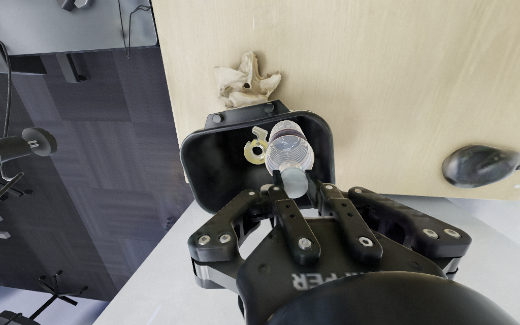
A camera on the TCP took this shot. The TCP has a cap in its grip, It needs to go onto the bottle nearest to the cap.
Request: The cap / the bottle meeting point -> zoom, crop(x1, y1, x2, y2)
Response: crop(250, 130, 350, 230)
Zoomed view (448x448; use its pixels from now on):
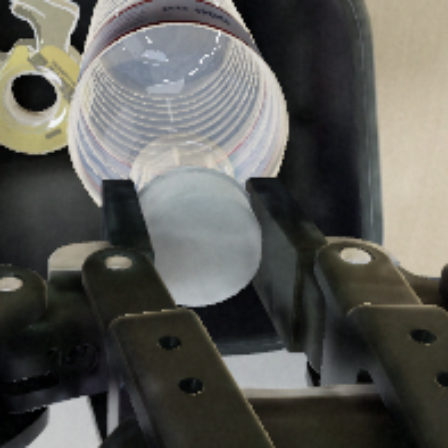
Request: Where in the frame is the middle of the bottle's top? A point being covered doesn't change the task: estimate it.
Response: (184, 204)
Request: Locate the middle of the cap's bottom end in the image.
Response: (189, 226)
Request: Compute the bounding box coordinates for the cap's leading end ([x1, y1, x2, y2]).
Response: [123, 165, 255, 282]
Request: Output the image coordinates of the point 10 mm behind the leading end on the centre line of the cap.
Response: (197, 248)
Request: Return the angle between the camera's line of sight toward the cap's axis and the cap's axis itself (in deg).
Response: 29
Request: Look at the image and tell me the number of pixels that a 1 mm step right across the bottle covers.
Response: 4.3
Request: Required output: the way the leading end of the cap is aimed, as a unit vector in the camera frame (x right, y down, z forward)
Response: [0.00, -0.36, 0.93]
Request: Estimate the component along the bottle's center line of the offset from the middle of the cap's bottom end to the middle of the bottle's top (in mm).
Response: 12
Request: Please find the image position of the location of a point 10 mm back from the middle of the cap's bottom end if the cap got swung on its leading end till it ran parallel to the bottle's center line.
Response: (192, 248)
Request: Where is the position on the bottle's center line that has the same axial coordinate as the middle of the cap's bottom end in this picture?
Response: (186, 227)
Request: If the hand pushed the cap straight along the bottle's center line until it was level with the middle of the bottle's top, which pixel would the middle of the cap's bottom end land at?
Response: (186, 202)
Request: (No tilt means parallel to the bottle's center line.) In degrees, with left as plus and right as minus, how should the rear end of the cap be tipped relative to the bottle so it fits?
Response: +7°
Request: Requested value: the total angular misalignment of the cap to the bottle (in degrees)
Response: 7
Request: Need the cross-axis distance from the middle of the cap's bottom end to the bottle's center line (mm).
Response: 1
